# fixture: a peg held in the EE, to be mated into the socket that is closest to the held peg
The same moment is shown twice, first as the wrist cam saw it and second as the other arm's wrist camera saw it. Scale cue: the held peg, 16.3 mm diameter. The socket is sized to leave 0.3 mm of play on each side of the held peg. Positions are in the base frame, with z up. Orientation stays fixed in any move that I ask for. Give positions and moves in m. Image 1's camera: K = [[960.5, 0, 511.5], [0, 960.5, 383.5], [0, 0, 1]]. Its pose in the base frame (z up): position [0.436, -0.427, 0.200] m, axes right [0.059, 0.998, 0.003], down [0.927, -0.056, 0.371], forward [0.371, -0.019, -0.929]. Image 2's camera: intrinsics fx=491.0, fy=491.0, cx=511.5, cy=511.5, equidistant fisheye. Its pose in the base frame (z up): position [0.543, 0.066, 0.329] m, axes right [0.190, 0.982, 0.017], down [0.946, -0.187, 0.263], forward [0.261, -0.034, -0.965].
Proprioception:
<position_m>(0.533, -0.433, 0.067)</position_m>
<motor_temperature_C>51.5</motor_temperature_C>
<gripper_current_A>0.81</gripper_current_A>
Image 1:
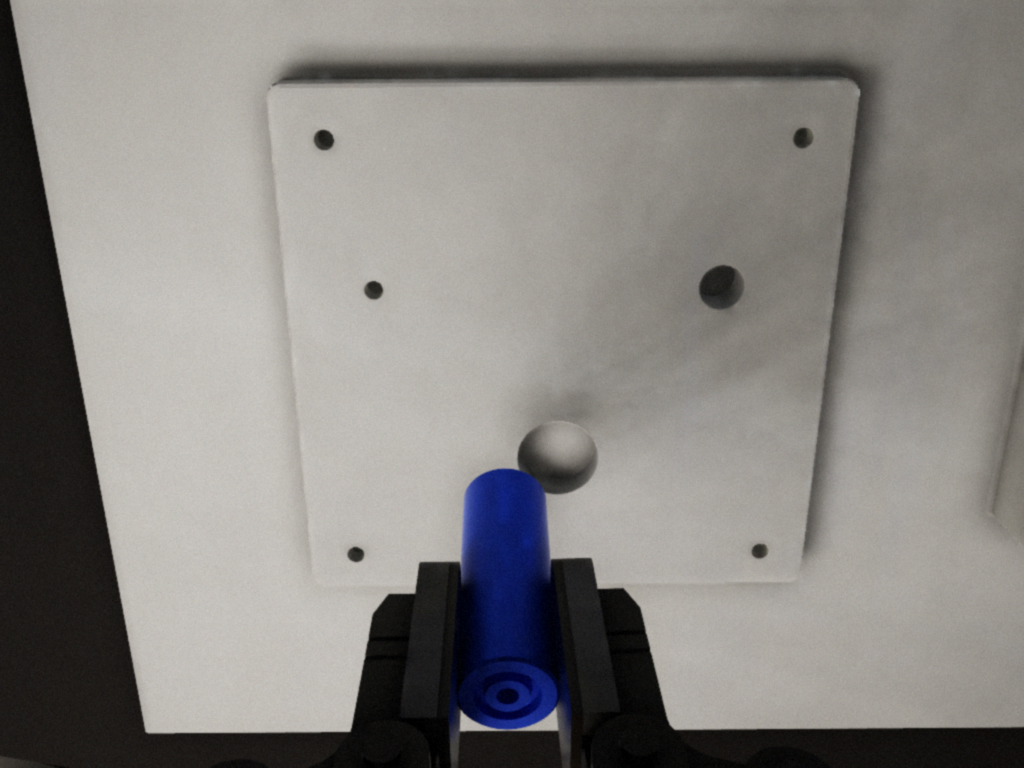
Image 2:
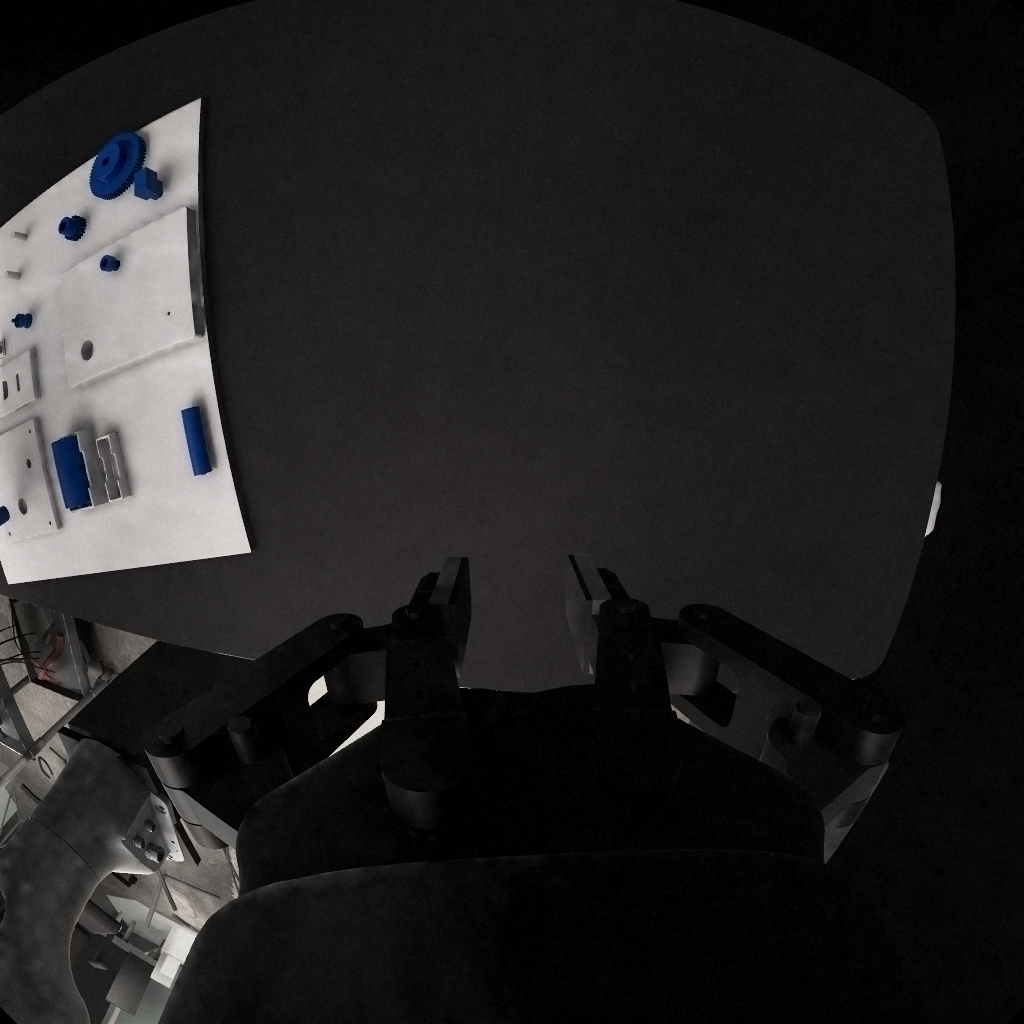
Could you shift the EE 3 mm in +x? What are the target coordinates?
(0.536, -0.433, 0.067)
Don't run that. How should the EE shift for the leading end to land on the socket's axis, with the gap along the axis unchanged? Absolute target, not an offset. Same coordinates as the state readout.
(0.533, -0.422, 0.067)
